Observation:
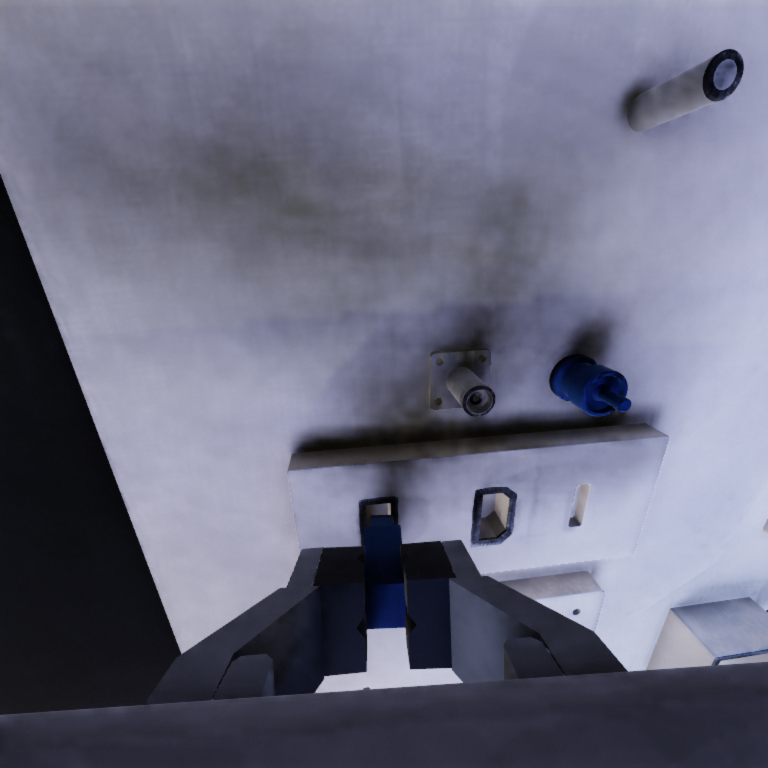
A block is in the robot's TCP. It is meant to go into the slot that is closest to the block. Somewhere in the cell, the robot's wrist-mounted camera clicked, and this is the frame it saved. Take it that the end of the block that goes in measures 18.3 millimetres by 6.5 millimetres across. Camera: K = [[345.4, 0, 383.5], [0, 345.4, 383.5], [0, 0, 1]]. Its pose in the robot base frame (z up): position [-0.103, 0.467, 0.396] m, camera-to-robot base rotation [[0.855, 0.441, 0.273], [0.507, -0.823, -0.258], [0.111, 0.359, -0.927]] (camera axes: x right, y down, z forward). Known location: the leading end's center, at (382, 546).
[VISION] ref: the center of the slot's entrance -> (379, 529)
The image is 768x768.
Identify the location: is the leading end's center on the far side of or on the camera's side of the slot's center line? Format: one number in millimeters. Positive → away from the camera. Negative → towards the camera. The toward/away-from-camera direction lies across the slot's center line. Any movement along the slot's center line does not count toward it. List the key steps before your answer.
Leading end at (382, 546), slot at (379, 529)
Gap along the axis ≈ 6.8 mm
Pushed straight in, it lands at (380, 528)
Its miss has a component of 0.4 px towards the camera
Scale that way ≈ 2.51 px/mm
Offset = 0.4 / 2.51 = 0.2 mm
=> -0.2
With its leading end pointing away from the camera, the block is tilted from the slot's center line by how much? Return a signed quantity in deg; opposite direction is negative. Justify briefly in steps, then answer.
If it were straight, the block would be seen about 47° from end-on
It's seen about 26° from end-on
Its tail end leans 47 - 26 = 21° towards the camera, so its leading end points away from the camera
=> 21
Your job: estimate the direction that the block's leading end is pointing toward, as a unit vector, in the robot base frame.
[0.24, -0.25, -0.94]
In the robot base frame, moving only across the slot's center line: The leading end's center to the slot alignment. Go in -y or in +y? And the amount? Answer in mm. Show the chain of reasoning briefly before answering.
Move right ≈ -0.3 mm, along [0.81, 0.59, 0.00]
Move away from the camera ≈ 0.1 mm, along [0.59, -0.81, 0.00]
y: -0.3 × 0.59 + 0.1 × -0.81 = -0.3 mm
=> 0.3 mm -y
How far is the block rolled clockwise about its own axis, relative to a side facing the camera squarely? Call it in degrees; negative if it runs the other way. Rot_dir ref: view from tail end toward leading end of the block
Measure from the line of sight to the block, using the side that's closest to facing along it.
1
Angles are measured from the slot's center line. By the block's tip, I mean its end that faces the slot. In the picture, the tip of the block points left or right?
right
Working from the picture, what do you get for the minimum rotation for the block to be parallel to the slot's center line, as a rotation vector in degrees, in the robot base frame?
[15, 14, 0]
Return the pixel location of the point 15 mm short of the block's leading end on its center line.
(383, 575)
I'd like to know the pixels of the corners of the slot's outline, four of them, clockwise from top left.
(365, 505), (391, 502), (392, 551), (368, 554)
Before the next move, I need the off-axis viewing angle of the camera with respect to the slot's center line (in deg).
44
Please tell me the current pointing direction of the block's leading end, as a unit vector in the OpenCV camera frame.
[-0.02, -0.02, 1.00]
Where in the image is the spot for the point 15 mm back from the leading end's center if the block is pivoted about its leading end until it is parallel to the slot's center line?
(388, 593)
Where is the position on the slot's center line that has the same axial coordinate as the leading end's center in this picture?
(381, 546)
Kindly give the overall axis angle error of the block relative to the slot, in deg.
21
